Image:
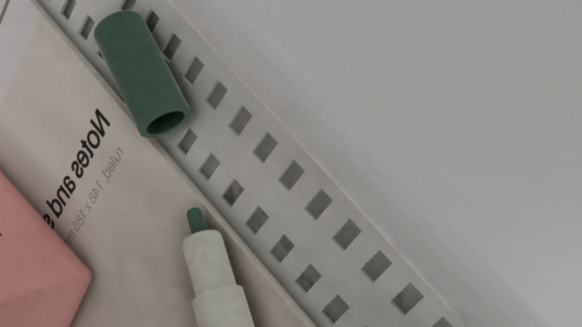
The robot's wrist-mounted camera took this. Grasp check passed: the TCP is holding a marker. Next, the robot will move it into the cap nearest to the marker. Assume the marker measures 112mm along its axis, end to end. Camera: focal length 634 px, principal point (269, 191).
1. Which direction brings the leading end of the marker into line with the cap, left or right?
right

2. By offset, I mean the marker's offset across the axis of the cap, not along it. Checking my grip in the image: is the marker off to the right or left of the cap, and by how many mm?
Left, 3 mm

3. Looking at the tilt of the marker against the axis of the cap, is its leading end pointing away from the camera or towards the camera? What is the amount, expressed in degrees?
away, 11 degrees

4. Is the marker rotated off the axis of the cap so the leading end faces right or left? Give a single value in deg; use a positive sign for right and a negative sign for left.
9

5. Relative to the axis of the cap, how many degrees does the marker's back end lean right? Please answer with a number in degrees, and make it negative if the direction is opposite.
-9

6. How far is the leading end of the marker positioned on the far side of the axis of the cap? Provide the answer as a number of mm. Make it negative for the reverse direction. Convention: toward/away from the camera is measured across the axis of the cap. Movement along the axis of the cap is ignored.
5

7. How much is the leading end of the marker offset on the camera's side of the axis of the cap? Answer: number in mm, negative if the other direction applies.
-5
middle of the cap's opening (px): (165, 122)
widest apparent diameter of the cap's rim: 41 px
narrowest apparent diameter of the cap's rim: 16 px
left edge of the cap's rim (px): (146, 131)
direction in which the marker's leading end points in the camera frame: [-0.30, -0.86, 0.42]
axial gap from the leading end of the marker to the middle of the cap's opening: 22 mm
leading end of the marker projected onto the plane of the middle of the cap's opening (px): (157, 135)
